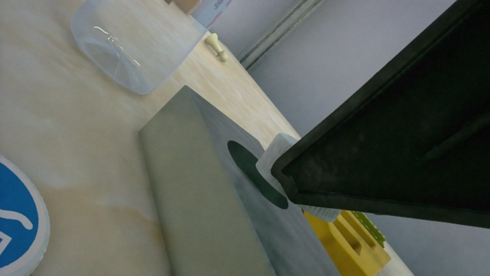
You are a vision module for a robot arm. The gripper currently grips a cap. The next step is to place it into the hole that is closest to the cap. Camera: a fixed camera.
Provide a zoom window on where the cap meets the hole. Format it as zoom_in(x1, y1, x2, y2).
zoom_in(140, 36, 380, 276)
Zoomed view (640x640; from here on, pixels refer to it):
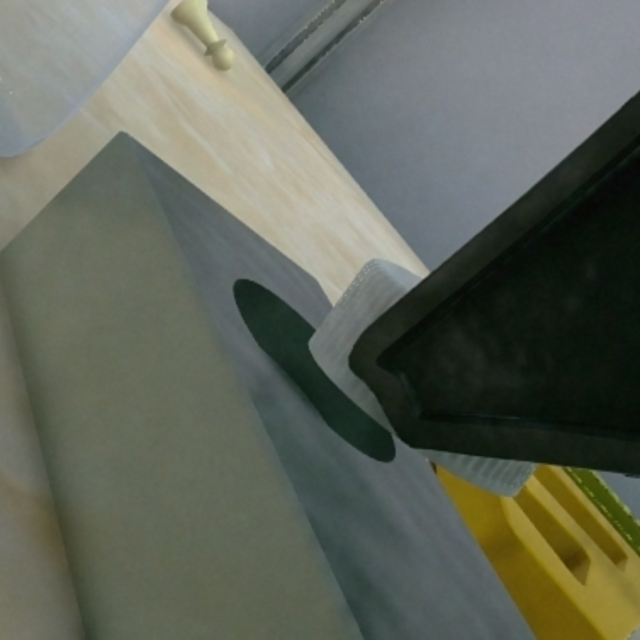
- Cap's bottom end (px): (413, 412)
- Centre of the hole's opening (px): (316, 367)
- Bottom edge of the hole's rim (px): (394, 459)
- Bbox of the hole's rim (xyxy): [233, 279, 395, 461]
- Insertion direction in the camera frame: [-0.72, 0.66, 0.21]
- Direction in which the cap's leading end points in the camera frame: [-0.55, 0.82, 0.17]
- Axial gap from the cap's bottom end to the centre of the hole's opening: 7.5 mm
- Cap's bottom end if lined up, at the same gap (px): (357, 330)
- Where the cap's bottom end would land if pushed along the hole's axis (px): (367, 451)
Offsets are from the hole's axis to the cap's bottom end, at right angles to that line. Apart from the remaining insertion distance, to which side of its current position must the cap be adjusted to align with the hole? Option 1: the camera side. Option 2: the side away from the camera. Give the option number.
2
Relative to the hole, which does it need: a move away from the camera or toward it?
away
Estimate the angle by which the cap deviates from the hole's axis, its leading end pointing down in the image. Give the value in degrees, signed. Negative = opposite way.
+13
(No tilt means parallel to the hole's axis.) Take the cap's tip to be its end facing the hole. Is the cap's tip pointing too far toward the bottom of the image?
Yes
